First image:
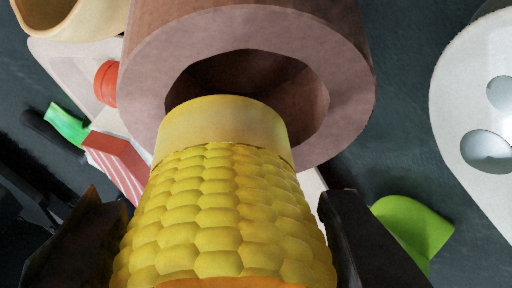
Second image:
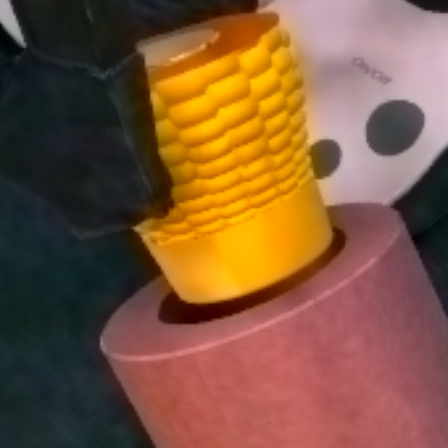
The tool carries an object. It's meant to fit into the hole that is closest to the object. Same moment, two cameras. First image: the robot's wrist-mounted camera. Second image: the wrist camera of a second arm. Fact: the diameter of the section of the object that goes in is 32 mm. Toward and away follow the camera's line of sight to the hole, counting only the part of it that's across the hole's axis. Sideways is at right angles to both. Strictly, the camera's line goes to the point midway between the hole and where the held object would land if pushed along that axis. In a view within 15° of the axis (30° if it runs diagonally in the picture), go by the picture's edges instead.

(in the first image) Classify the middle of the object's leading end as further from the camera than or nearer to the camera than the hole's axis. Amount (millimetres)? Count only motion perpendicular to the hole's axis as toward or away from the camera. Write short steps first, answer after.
The first image: leading end at (222, 135), hole at (247, 109)
The second image: leading end at (258, 265), hole at (254, 273)
Let g be the gap along the axis, d the offset away from the first image's camera, and s the offset to the right in the first image
s ≈ -5.0 mm
In the first image it looks 4.9 mm out along the axis: 0.75 g + 0.66 d + 0.02 s = 4.9
In the second image it looks 0.9 mm out along the axis: 0.95 g - 0.15 d + 0.27 s = 0.9
Solving: g = 3.0 mm, d = 4.1 mm
Answer: Further, 4.1 mm
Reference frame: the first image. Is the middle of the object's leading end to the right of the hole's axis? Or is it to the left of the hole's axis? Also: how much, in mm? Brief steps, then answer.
Leading end at (222, 135), hole at (247, 109)
Gap along the axis ≈ 3.1 mm
Pushed straight in, it lands at (222, 123)
Its miss has a component of 24.7 px to the left
Scale that way ≈ 4.9 px/mm
Offset = 24.7 / 4.9 = 5.0 mm
Answer: Left, 5.0 mm
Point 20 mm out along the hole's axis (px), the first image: (250, 193)
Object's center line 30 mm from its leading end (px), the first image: (224, 272)
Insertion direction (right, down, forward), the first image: [-0.04, -0.79, 0.61]
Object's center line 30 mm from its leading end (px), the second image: (184, 106)
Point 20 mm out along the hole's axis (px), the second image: (203, 172)
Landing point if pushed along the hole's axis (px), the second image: (265, 281)
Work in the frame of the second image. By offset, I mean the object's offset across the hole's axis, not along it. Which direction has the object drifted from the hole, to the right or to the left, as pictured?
It has drifted to the right.
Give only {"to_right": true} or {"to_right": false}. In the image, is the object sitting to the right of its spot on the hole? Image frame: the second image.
{"to_right": true}
